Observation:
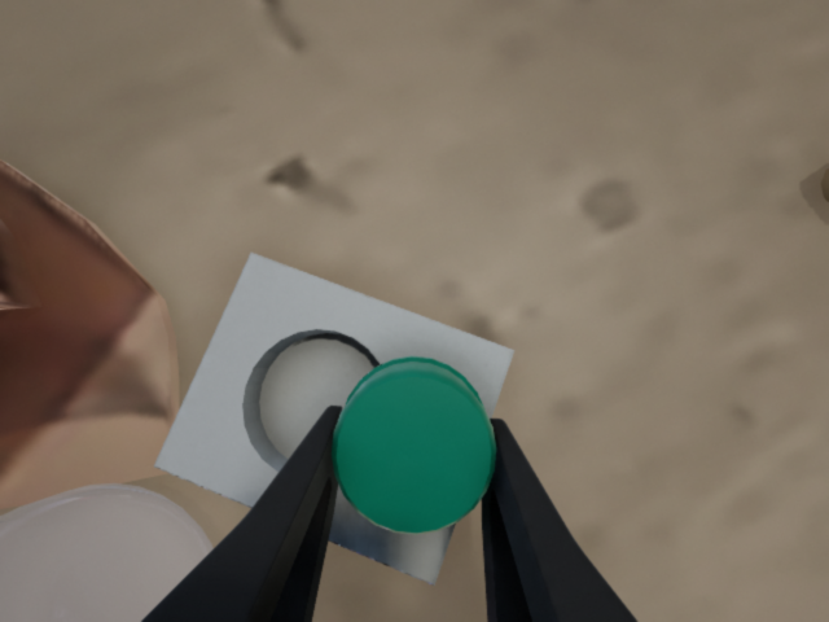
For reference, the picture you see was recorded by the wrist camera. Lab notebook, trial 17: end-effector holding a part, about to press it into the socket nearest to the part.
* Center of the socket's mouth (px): (316, 403)
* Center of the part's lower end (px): (414, 428)
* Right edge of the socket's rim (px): (390, 403)
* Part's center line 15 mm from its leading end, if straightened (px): (412, 438)
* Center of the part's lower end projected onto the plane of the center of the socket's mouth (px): (414, 423)

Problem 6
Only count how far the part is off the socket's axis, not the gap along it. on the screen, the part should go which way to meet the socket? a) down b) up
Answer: b

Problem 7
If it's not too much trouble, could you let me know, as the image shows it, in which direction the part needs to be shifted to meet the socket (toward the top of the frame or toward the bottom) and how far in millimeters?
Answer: Toward the top of the frame, 5 mm

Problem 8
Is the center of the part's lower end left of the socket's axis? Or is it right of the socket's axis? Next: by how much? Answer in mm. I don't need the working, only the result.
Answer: Right, 28 mm

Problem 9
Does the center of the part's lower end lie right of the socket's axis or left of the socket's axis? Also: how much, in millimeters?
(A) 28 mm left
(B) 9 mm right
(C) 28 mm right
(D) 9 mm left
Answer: C

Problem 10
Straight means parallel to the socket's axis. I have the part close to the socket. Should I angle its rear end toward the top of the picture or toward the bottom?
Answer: Top

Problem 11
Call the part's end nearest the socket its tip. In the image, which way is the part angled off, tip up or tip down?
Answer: Tip up
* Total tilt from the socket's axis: 8 degrees
